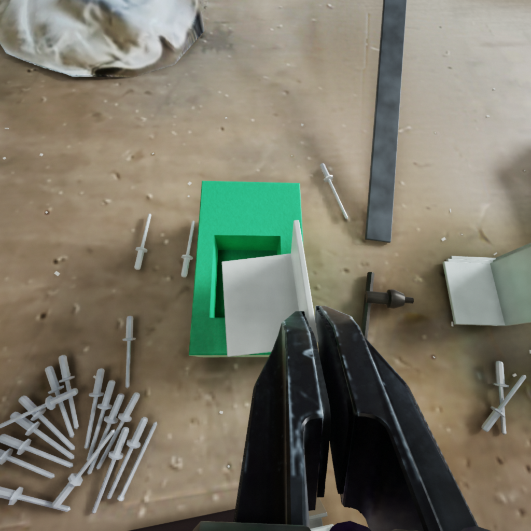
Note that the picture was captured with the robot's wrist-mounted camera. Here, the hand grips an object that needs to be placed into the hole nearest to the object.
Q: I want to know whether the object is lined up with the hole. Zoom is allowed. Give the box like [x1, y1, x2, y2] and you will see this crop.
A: [150, 220, 400, 470]
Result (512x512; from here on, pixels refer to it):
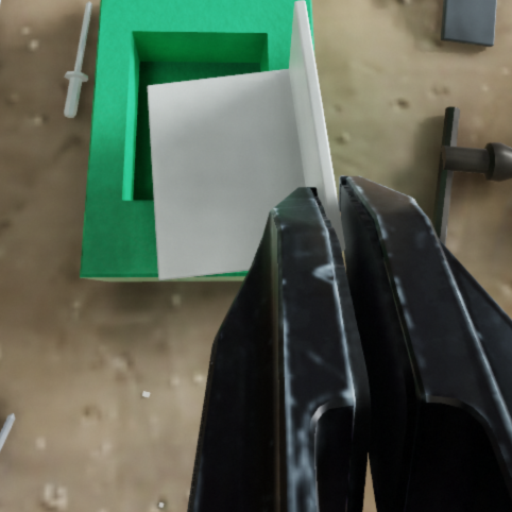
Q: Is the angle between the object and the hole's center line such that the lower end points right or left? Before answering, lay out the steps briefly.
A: Lower end at (232, 170)
30 mm back along its center line: (221, 134)
If it were straight, that would be at (239, 133)
The difference has a component of 18.9 px left
At about 5.98 px/mm, that's 18.9 / 5.98 = 3.2 mm
Its upper end leans asin(3.2 / 30) = 6° that way, so its lower end points right
Final answer: Right
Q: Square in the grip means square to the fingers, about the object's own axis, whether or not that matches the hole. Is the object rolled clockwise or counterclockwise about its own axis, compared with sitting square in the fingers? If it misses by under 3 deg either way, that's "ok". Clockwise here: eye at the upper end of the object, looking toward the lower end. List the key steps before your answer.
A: Across its lower end, its midline runs from (153, 179) to (310, 160)
Square in the fingers, that would run from (153, 169) to (311, 170)
So it's rolled about 7° counterclockwise
Final answer: Counterclockwise
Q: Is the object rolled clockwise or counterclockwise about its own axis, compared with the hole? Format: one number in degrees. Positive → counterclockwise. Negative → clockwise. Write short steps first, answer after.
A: Across its lower end, its midline runs from (153, 179) to (310, 160)
Matched to the hole, that would run from (153, 171) to (311, 168)
So it's rolled about 6° counterclockwise
Final answer: 6
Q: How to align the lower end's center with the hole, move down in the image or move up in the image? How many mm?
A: 16.7 mm up
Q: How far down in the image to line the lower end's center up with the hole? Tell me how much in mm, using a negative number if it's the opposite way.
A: -16.7
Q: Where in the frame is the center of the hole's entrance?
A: (198, 112)
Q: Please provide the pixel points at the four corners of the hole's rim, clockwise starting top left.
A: (131, 31), (267, 32), (272, 200), (121, 200)
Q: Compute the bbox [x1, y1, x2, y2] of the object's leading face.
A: [148, 70, 325, 280]
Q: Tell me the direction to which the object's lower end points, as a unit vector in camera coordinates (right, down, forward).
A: [0.05, 0.32, 0.94]
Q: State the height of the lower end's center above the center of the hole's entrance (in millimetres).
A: 12.0
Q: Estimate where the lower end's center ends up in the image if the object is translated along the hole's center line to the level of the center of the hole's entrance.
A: (229, 180)
